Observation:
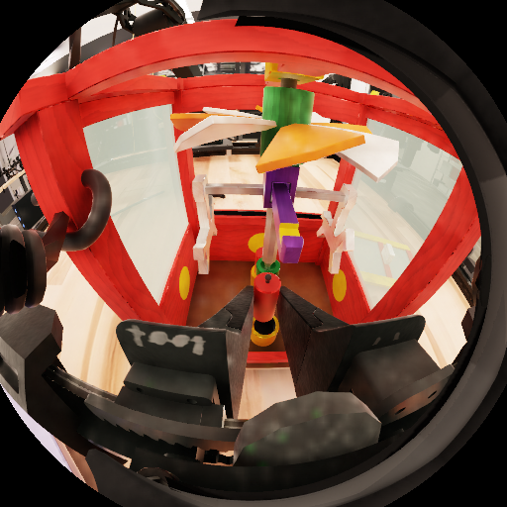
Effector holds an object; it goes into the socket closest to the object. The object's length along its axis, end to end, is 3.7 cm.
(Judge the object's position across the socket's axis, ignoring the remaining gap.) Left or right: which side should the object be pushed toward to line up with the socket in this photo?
right

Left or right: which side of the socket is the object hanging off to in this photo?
left

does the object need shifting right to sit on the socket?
yes

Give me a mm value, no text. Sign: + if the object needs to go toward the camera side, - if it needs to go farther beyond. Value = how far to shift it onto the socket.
2
